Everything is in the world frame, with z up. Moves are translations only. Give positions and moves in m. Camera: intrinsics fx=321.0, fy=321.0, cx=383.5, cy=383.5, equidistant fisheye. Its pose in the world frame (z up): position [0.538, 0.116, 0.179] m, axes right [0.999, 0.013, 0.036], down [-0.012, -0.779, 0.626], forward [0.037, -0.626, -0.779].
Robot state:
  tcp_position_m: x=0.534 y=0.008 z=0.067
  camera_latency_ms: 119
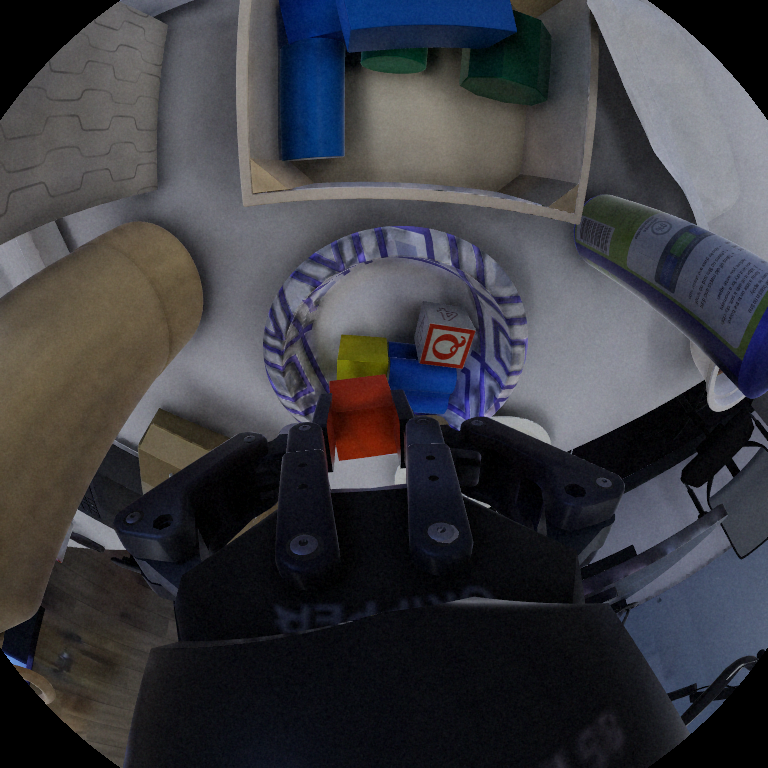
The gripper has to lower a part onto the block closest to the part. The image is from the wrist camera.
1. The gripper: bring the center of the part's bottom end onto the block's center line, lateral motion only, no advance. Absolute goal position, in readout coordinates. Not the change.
x=0.534 y=0.005 z=0.067
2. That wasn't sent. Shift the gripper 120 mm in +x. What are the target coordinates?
x=0.654 y=0.008 z=0.067
